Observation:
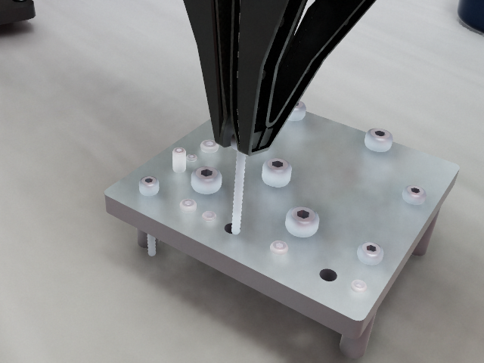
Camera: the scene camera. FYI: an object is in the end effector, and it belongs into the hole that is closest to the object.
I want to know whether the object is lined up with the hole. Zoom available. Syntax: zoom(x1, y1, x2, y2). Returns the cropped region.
zoom(210, 140, 340, 270)
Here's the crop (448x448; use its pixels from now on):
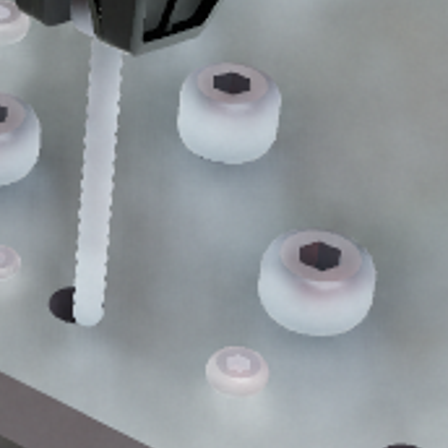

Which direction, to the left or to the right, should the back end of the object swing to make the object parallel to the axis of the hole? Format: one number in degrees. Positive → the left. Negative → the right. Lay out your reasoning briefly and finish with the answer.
Bottom at x=87, y=317
30 mm back along its center line: x=104, y=83
If it were straight, that would be at x=102, y=86
The difference has a component of 1.8 px to the right
At about 10.13 px/mm, that's 1.8 / 10.13 = 0.2 mm
Its back end leans asin(0.2 / 30) = 0° that way
Answer: 0

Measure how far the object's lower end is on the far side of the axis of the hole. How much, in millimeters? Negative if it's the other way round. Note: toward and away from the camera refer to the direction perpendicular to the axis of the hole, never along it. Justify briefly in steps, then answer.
Bottom at x=87, y=317, hole at x=76, y=304
Gap along the axis ≈ 1.6 mm
Pushed straight in, it lands at x=86, y=329
Its miss has a component of 23.7 px nearer to the camera
Scale that way ≈ 6.02 px/mm
Offset = 23.7 / 6.02 = 3.9 mm
Answer: -3.9

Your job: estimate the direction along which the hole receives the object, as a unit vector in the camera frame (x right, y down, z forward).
[-0.06, 0.81, 0.58]

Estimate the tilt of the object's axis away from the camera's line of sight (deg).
51°
